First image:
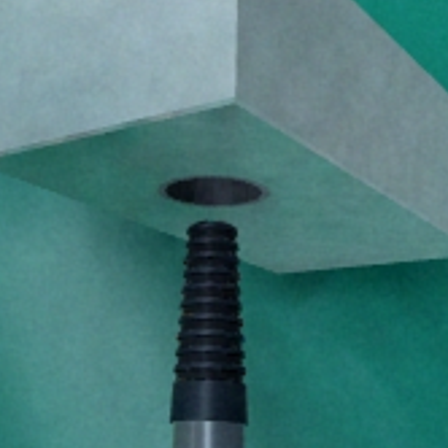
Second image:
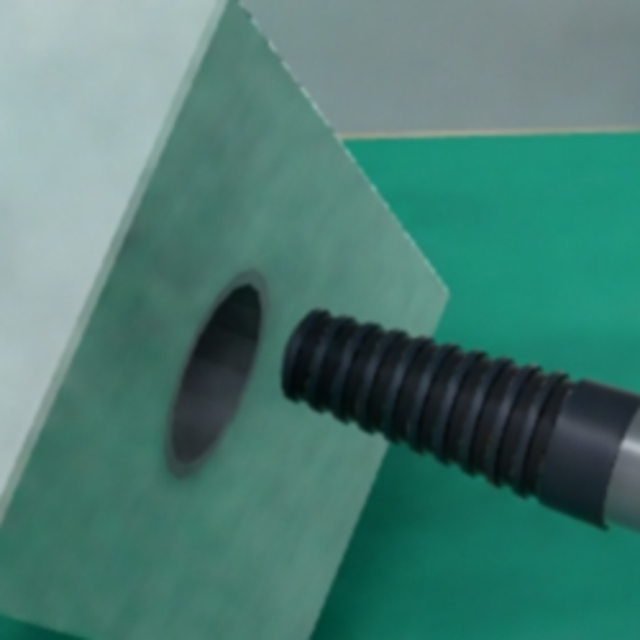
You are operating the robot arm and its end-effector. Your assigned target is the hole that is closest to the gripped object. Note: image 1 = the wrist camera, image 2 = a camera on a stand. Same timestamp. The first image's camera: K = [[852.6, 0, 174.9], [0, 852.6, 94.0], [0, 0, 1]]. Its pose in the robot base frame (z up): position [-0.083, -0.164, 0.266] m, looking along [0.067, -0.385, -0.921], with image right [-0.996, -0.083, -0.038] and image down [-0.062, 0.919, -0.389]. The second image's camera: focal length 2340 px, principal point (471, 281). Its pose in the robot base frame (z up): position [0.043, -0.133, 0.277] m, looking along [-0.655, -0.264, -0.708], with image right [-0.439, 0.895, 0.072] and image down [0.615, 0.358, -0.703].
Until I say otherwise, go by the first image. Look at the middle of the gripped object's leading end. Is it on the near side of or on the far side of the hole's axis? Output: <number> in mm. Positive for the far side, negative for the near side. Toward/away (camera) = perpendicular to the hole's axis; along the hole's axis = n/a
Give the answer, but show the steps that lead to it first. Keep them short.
The first image: leading end at (212, 225), hole at (213, 192)
The second image: leading end at (295, 351), hole at (217, 373)
Let g be the gap along the axis, d the offset away from the first image's camera, and s the offset to the right in the first image
s ≈ -0.1 mm
In the first image it looks 5.4 mm out along the axis: 0.96 g + 0.28 d = 5.4
In the second image it looks -4.2 mm across the axis (down is positive): 0.63 d - 0.78 s = -4.2
Solving: g = 7.6 mm, d = -6.8 mm
Final answer: -6.8
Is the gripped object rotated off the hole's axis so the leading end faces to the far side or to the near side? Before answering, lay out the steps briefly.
If it were straight, the gripped object would be seen about 76° from end-on
It's seen about 73° from end-on
Its tail end leans 76 - 73 = 3° to the near side, so its leading end points to the far side
Final answer: far side
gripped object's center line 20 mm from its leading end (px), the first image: (210, 348)
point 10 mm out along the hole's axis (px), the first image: (212, 248)
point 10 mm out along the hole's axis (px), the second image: (317, 411)
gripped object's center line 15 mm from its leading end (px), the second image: (452, 404)
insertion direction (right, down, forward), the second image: [-0.91, -0.33, 0.23]
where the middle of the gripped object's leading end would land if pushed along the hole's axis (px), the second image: (217, 322)
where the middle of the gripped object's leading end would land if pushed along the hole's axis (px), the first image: (213, 180)
